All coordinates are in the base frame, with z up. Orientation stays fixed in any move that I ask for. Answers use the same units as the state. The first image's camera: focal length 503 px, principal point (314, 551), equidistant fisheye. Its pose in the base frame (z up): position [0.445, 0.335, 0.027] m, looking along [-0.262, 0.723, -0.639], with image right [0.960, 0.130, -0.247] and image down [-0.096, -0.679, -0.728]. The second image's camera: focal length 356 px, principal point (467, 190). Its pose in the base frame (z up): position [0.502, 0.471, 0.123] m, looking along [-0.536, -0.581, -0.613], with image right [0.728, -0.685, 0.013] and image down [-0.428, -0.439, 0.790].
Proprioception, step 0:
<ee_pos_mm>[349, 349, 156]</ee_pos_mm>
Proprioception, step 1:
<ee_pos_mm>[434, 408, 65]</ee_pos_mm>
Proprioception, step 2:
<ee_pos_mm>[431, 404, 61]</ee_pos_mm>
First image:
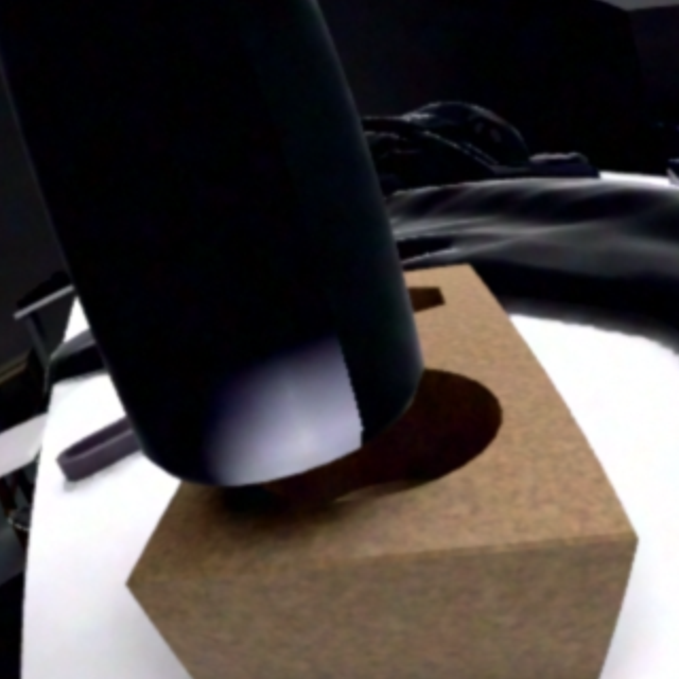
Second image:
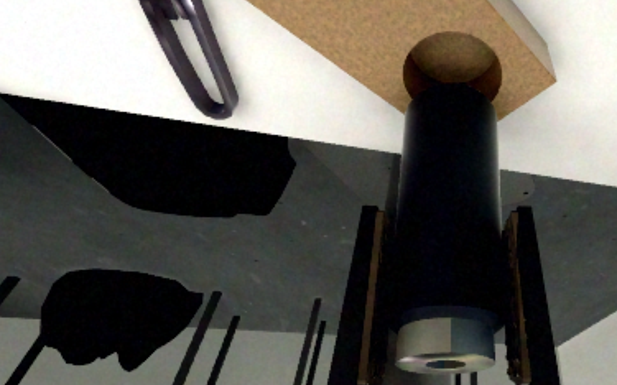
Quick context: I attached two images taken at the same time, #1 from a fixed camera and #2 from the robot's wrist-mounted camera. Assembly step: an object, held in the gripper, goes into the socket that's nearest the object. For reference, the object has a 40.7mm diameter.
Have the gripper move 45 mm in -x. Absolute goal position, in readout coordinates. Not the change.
[386, 404, 61]
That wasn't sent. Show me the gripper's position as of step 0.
[349, 349, 156]
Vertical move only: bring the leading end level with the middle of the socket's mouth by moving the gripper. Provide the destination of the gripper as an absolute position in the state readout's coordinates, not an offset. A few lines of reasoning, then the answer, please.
Now at [431, 404, 61]
Move by [0, 0, -9]
x: 431 + 0 = 431
y: 404 + 0 = 404
z: 61 - 9 = 52
So: [431, 404, 52]
